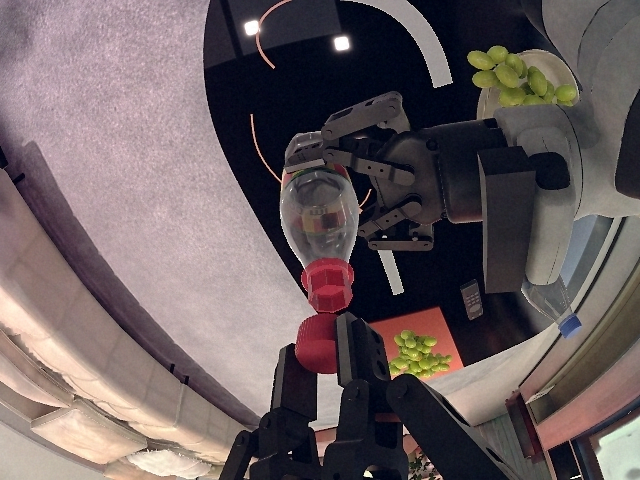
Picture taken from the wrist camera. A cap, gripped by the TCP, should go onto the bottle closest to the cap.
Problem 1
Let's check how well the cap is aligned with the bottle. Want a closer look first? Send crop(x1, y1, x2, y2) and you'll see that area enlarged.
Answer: crop(260, 260, 370, 370)
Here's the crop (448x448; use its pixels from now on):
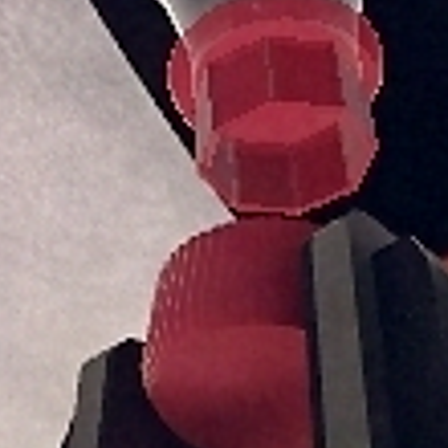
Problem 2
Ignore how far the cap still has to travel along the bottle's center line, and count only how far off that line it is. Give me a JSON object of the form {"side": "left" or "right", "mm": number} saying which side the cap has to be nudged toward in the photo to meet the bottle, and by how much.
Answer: {"side": "right", "mm": 4}
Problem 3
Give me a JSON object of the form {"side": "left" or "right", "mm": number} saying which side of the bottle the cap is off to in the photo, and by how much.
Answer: {"side": "left", "mm": 4}
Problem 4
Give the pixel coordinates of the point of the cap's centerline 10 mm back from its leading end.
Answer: (269, 362)
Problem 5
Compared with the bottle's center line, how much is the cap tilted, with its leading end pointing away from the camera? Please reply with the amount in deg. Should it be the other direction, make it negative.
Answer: +11
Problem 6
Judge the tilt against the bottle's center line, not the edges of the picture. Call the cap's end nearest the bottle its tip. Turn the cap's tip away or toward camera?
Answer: toward
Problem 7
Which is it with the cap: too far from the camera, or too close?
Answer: Too far from the camera, 3 mm.
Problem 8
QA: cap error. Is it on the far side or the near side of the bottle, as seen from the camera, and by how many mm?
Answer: Far side, 3 mm
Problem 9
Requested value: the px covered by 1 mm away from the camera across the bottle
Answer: 4.7
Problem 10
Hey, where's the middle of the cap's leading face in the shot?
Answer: (274, 303)
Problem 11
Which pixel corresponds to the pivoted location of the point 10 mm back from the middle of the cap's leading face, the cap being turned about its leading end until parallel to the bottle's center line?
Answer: (281, 370)
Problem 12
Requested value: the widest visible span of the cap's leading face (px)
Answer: 238
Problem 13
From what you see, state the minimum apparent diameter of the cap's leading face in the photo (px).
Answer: 161
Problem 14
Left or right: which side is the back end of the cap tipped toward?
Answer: Left
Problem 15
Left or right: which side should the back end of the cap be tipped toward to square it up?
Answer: Right
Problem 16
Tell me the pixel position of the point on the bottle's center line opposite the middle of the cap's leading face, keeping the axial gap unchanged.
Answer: (304, 286)
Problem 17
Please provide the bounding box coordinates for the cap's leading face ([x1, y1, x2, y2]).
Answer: [155, 216, 393, 379]
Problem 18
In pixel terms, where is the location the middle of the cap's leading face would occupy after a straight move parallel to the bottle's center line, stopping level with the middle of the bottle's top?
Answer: (260, 178)
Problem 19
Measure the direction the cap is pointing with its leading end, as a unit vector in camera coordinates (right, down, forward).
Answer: [0.07, -0.47, 0.88]
